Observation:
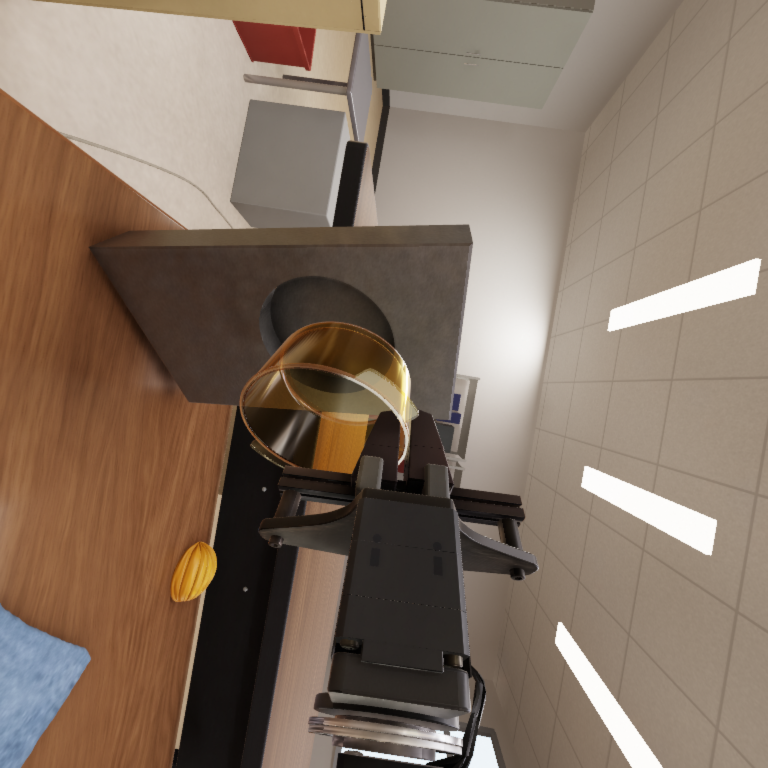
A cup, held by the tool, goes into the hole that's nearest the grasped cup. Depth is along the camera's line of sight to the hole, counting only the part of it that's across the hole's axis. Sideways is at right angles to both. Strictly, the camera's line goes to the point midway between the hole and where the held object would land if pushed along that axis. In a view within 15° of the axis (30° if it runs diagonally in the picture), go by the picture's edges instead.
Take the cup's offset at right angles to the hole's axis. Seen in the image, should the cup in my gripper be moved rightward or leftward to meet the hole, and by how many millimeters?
Leftward, 18.5 mm

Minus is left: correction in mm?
-18.5 mm
